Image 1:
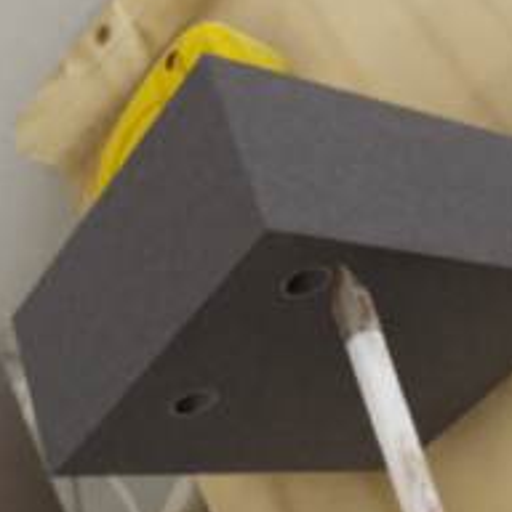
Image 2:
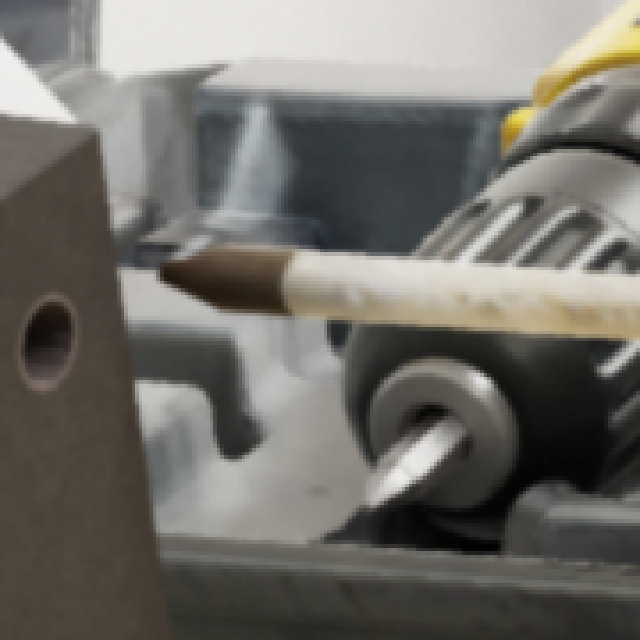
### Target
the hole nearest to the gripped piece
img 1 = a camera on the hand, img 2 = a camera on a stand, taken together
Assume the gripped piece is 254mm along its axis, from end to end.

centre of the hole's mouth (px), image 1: [306, 281]
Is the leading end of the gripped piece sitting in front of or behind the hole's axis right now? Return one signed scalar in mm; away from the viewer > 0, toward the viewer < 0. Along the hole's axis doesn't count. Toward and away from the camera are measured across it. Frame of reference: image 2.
7.3
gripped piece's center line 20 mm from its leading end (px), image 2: [383, 286]
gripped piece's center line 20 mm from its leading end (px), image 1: [381, 382]
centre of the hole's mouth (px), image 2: [48, 341]
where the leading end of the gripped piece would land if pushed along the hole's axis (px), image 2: [112, 265]
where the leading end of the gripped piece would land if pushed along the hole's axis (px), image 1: [329, 242]
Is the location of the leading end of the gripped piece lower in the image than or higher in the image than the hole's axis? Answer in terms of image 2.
higher
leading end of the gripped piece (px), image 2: [162, 273]
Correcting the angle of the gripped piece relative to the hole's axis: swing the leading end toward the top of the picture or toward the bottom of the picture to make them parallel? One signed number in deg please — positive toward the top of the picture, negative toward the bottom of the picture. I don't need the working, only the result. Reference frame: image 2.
4
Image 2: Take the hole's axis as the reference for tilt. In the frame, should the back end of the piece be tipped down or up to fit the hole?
down
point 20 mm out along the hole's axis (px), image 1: [347, 395]
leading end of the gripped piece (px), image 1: [339, 268]
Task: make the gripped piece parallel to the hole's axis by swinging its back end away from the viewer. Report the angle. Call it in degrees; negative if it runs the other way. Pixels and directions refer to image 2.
-1
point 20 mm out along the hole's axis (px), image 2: [264, 375]
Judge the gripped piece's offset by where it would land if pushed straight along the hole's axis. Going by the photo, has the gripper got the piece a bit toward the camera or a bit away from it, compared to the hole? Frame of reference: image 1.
A bit toward the camera, 8.4 mm.
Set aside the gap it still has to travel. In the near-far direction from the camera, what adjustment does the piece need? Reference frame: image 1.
Move it farther from the camera.
